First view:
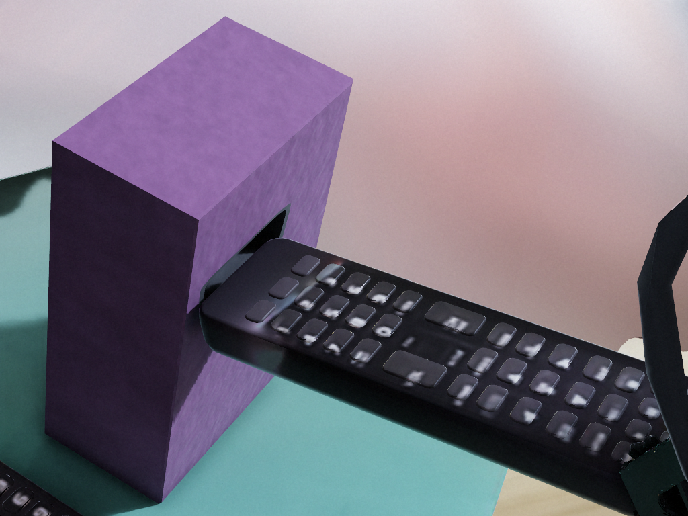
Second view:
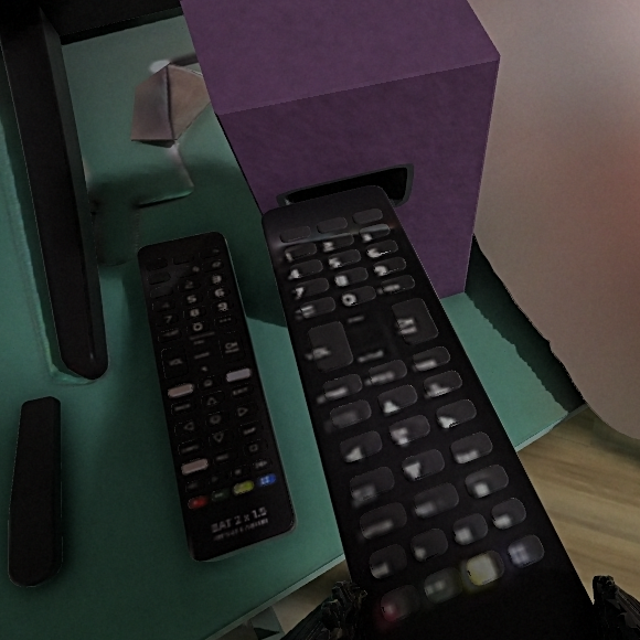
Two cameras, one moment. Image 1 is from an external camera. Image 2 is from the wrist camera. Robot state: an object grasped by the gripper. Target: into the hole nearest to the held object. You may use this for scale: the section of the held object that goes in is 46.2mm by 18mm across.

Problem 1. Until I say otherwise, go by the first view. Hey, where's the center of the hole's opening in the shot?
x=244, y=265
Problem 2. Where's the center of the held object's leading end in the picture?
x=235, y=290
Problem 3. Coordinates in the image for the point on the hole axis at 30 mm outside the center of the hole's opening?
x=323, y=308
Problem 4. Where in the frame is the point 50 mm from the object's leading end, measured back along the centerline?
x=373, y=341
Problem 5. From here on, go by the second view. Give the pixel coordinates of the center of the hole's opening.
x=350, y=198
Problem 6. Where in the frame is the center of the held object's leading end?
x=326, y=214
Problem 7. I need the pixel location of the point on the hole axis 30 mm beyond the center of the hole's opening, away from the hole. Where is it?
x=375, y=259
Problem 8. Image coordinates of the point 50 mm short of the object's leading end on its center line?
x=359, y=304
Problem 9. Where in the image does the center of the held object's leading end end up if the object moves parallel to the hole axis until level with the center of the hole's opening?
x=323, y=206
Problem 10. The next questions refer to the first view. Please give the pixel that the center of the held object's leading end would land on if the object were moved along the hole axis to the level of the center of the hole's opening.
x=225, y=284
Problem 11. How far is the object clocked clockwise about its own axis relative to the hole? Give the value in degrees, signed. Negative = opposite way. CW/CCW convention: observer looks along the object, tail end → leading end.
-1
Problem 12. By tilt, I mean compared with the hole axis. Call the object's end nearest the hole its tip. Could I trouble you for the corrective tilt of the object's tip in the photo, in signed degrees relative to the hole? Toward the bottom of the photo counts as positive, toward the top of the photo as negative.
-8°
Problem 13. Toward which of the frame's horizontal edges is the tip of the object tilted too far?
Toward the bottom edge
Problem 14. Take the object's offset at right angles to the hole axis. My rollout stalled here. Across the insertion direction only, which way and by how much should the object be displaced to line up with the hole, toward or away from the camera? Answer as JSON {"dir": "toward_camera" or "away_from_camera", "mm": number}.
{"dir": "away_from_camera", "mm": 7}
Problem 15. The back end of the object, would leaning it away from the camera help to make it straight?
Yes
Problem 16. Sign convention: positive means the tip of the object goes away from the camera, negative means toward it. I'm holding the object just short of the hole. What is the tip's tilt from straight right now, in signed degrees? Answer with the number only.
10
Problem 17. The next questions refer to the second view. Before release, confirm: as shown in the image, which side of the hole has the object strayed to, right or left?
Left
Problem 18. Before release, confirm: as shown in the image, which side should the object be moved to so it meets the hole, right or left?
Right
